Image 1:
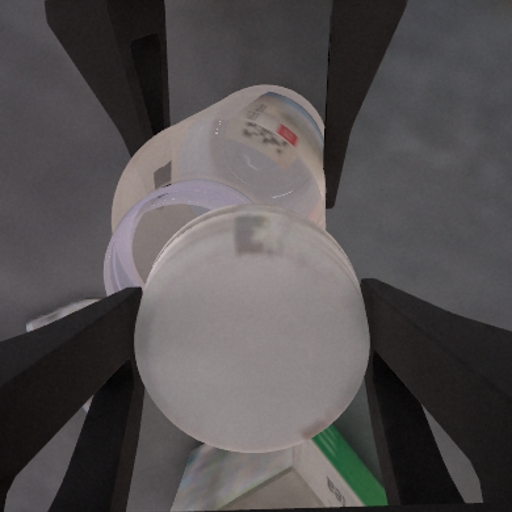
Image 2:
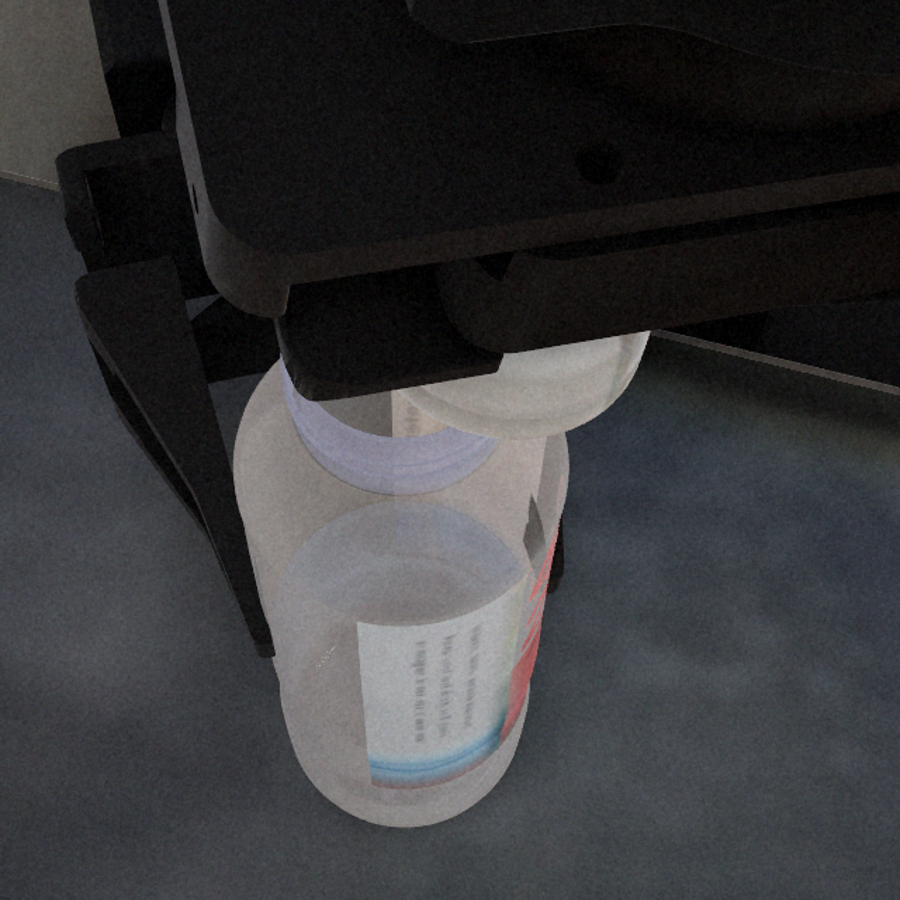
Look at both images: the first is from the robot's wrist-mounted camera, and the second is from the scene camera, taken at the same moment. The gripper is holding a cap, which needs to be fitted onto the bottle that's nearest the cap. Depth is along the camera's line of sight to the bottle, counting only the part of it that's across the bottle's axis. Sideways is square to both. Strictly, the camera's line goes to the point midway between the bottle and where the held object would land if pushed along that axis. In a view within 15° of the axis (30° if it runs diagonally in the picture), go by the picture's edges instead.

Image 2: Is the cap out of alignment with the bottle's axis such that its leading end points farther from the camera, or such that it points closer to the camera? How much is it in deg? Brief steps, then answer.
Leading end at [502, 318]
10 mm back along its center line: [513, 280]
If it were straight, that would be at [506, 282]
The difference has a component of 2.0 px farther from the camera
At about 6.02 px/mm, that's 2.0 / 6.02 = 0.3 mm
Its rear end leans asin(0.3 / 10) = 2° that way, so its leading end points closer to the camera
So: 2° closer

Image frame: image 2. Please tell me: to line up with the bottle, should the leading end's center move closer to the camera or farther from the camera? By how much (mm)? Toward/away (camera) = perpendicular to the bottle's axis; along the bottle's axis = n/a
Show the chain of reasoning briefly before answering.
Image 2: leading end at [502, 318], bottle at [400, 340]
Image 1: leading end at [252, 305], bottle at [184, 279]
Let g be the gap along the axis, d the offset away from image 2's camera, and s the offset to the right in image 2
s ≈ 15.1 mm
In image 2 it looks 3.1 mm out along the axis: 0.5 g + 0.87 d - 0.05 s = 3.1
In image 1 it looks -2.6 mm out along the axis: 0.4 g - 0.88 d - 0.26 s = -2.6
Solving: g = 5.8 mm, d = 1.1 mm
So: 1.1 mm closer

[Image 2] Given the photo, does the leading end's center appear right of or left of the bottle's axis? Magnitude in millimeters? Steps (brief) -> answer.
Leading end at [502, 318], bottle at [400, 340]
Gap along the axis ≈ 5.8 mm
Pushed straight on, it lands at [500, 337]
Its miss has a component of 100.3 px right
Scale that way ≈ 6.66 px/mm
Offset = 100.3 / 6.66 = 15.1 mm
So: 15.1 mm right

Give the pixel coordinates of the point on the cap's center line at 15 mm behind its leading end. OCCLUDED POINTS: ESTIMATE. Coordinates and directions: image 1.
[251, 338]

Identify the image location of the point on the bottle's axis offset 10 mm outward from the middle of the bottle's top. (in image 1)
[173, 297]

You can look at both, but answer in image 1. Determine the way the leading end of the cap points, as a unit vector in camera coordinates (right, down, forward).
[0.01, -0.20, 0.98]

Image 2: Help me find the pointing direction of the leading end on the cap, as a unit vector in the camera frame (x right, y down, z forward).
[-0.12, 0.46, 0.88]

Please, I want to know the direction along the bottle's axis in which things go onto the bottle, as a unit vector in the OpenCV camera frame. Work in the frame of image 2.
[-0.02, 0.44, 0.90]

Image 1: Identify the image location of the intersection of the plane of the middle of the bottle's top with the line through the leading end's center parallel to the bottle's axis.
[256, 294]
